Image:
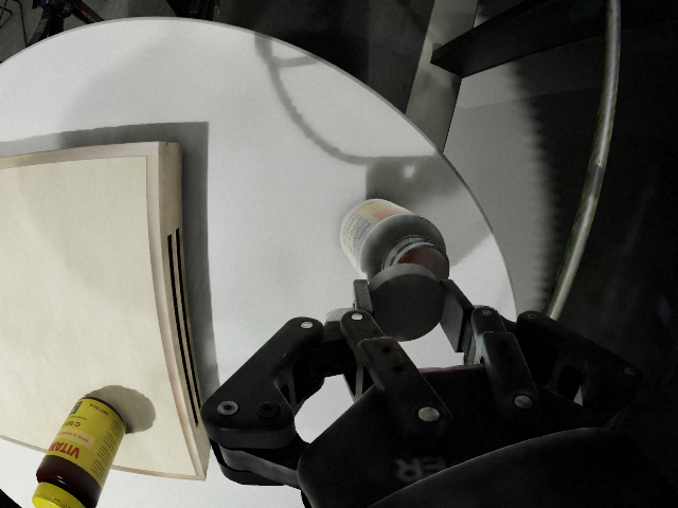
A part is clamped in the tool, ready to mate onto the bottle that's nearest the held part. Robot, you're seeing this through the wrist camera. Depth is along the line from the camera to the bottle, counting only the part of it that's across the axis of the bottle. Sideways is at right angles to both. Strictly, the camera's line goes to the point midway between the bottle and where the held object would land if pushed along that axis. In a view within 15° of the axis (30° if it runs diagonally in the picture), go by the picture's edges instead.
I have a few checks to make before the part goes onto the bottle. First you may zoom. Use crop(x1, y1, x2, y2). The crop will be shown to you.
crop(290, 190, 460, 360)
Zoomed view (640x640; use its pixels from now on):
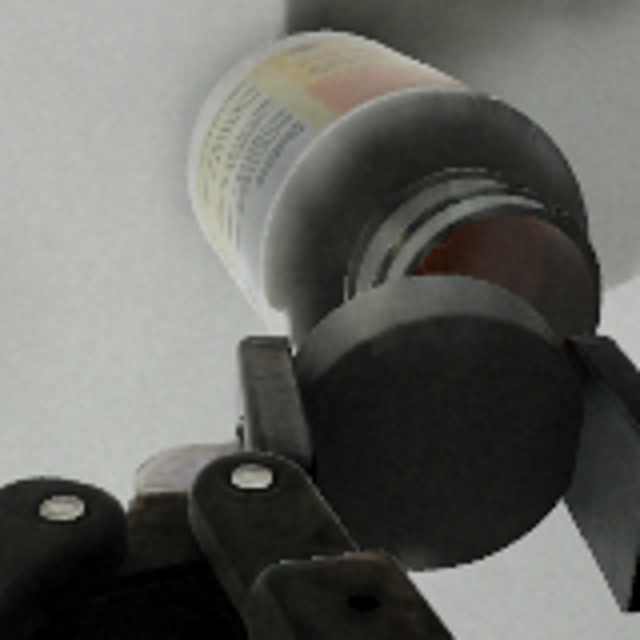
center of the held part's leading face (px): (424, 407)
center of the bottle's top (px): (498, 319)
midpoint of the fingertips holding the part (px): (421, 403)
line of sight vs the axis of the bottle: 32 degrees
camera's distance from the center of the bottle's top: 18.8 cm
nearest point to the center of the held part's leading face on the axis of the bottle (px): (531, 349)
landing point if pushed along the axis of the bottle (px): (396, 374)
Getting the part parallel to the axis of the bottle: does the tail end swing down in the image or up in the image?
up
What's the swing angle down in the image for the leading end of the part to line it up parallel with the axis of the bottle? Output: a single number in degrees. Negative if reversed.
11
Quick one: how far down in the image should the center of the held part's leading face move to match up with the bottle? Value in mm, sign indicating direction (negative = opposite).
-16.1
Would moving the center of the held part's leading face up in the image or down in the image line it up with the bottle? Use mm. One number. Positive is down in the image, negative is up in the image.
-16.1
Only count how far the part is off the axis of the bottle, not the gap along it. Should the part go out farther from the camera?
Yes
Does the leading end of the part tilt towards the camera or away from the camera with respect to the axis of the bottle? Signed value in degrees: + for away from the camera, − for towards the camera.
1
